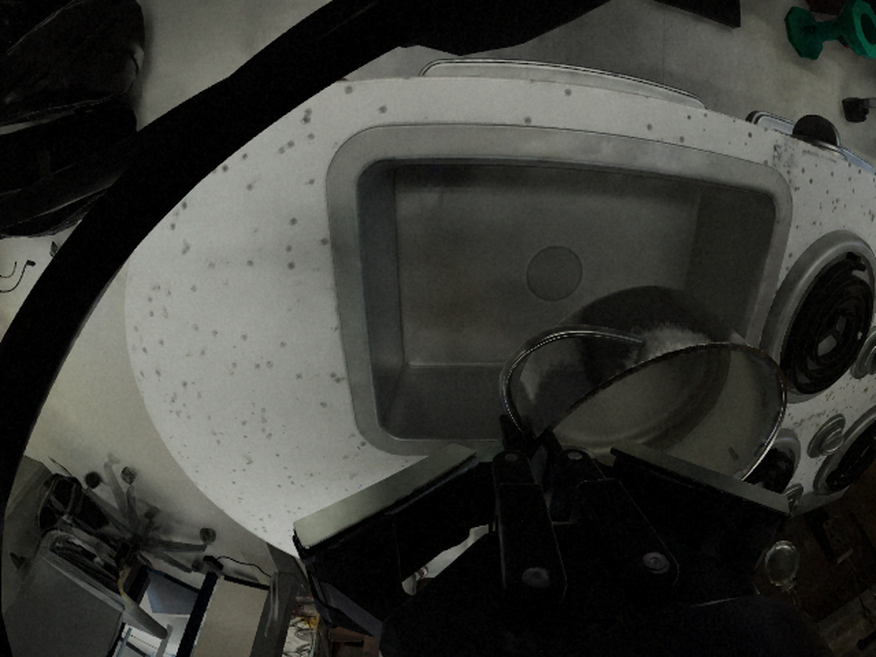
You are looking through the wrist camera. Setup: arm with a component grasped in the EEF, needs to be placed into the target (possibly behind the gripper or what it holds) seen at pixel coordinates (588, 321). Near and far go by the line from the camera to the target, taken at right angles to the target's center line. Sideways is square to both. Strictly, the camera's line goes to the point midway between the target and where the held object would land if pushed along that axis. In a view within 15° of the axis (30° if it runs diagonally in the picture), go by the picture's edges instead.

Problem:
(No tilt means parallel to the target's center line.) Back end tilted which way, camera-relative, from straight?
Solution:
Away from the camera.

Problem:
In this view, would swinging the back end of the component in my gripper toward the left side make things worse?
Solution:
Yes

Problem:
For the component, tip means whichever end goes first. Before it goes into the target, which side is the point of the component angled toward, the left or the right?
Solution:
It's angled toward the right.

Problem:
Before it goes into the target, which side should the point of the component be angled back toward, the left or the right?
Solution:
It should be angled back toward the left.

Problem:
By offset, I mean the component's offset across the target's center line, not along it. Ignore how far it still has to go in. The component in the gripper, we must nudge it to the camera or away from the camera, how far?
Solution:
To the camera, 33.4 mm.

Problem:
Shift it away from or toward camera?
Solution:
Toward
